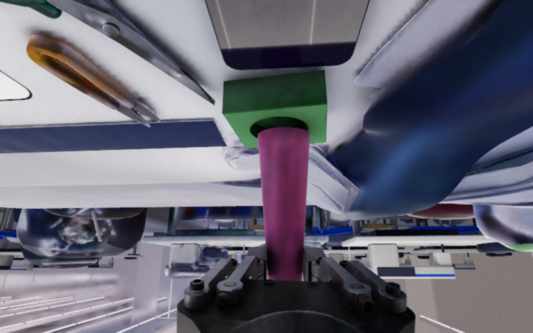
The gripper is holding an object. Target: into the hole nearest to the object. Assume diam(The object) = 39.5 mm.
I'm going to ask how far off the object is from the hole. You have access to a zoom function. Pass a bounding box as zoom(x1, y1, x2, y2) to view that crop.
zoom(160, 90, 390, 320)
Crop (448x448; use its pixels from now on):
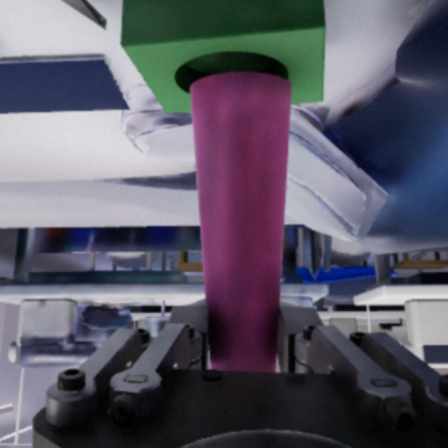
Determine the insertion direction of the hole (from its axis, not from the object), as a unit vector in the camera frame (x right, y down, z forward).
[0.00, -0.95, 0.32]
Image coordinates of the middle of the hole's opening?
(231, 78)
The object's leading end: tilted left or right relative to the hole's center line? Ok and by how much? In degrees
right, 1 degree
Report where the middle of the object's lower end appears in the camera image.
(240, 89)
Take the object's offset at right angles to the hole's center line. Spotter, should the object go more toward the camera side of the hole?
Yes
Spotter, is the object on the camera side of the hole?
No
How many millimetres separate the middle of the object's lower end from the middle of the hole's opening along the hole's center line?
2.8 mm
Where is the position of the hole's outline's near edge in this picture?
(230, 51)
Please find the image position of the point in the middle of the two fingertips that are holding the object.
(240, 305)
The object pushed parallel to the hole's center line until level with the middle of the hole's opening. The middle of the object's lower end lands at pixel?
(240, 82)
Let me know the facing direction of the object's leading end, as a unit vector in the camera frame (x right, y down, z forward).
[0.01, -0.98, 0.22]
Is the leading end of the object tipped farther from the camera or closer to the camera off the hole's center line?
closer
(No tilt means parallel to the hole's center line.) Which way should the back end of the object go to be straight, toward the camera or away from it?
Toward the camera, by 6°.
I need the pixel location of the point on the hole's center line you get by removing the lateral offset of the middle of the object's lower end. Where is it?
(231, 85)
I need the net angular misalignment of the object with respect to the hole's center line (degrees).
6 degrees
